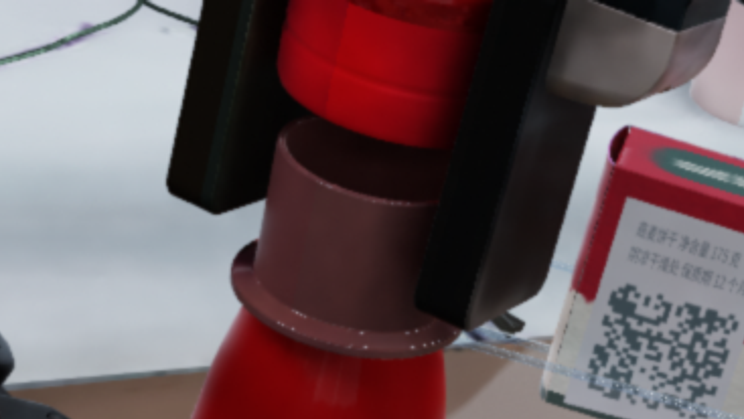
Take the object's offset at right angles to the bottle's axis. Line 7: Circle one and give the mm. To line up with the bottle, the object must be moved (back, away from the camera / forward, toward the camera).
Forward, toward the camera, 2 mm
